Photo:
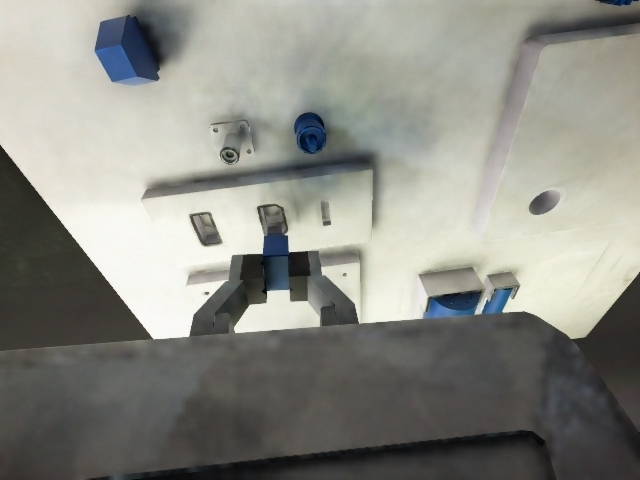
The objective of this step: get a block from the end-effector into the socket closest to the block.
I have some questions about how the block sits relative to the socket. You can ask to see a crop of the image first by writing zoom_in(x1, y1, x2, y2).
zoom_in(210, 180, 360, 330)
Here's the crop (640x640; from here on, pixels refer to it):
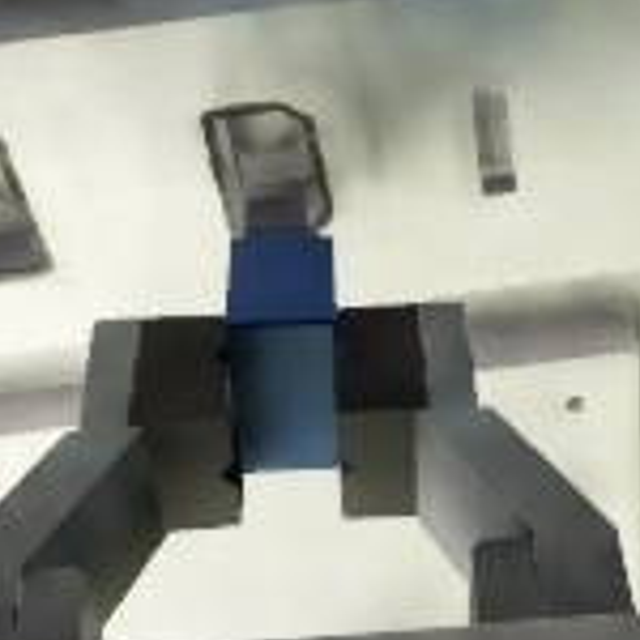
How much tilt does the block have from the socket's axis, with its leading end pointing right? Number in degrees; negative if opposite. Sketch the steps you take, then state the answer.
Leading end at (287, 282)
20 mm back along its center line: (286, 382)
If it were straight, that would be at (287, 402)
The difference has a component of 1.3 px left
At about 9.02 px/mm, that's 1.3 / 9.02 = 0.1 mm
Its rear end leans asin(0.1 / 20) = 0° that way
=> 0
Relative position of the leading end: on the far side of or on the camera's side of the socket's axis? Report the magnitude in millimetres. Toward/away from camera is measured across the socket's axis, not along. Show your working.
Leading end at (287, 282), socket at (270, 177)
Gap along the axis ≈ 14.1 mm
Pushed straight in, it lands at (286, 209)
Its miss has a component of 31.6 px away from the camera
Scale that way ≈ 6.03 px/mm
Offset = 31.6 / 6.03 = 5.2 mm
=> 5.2 mm to the far side
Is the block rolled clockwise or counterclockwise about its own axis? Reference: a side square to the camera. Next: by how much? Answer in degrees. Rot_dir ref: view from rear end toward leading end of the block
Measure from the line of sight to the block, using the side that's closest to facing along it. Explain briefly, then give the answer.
Across its leading end, its midline runs from (253, 283) to (320, 280)
Square to the camera, that would run from (253, 282) to (320, 282)
So it's rolled about 3° counterclockwise
=> 3 degrees counterclockwise
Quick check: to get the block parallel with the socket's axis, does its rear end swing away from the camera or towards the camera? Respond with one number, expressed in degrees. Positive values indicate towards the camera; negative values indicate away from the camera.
-9
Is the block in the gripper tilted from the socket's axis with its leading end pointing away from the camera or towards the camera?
away
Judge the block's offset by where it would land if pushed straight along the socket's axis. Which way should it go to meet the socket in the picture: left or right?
Left
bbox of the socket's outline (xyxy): [215, 111, 320, 240]
